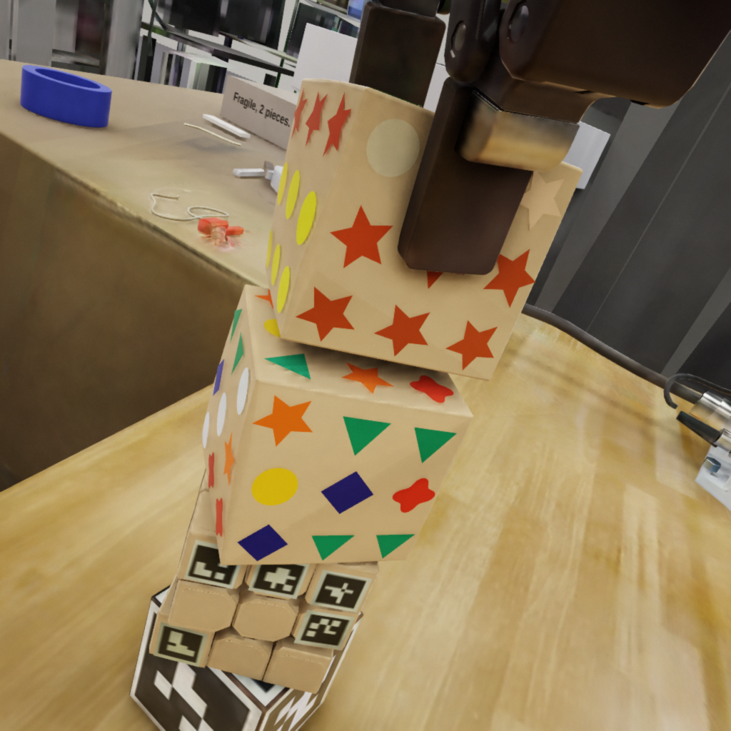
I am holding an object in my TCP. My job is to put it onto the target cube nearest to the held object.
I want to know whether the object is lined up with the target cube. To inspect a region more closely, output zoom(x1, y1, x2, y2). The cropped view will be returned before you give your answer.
zoom(90, 80, 500, 490)
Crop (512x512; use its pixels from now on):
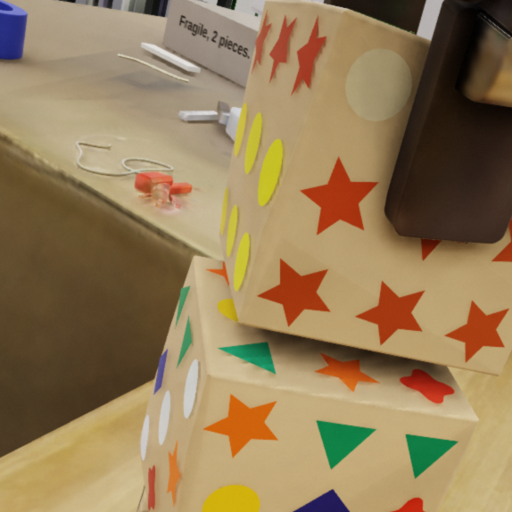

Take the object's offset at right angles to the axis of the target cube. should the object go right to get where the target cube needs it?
no

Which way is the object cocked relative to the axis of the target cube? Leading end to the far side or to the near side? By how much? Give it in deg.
near side, 4°

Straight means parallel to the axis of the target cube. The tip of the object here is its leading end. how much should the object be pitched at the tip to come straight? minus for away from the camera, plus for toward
-4°

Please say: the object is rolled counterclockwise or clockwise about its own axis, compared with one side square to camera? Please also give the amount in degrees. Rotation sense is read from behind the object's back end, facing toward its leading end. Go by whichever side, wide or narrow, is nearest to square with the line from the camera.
counterclockwise, 19°

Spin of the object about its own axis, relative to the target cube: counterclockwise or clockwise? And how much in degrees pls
clockwise, 1°

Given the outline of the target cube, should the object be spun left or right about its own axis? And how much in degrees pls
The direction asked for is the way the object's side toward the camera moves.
right, 1°

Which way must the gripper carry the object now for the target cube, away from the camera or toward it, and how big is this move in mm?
Toward the camera, 5 mm.
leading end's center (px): (345, 302)
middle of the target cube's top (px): (327, 326)
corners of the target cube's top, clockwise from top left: (194, 249), (405, 295), (483, 416), (209, 372)
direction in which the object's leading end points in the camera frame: [-0.30, 0.88, 0.36]
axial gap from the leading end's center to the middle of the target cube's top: 5 mm
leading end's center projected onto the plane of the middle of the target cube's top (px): (338, 321)
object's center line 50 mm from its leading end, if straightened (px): (423, 80)
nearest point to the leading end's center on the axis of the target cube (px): (333, 307)
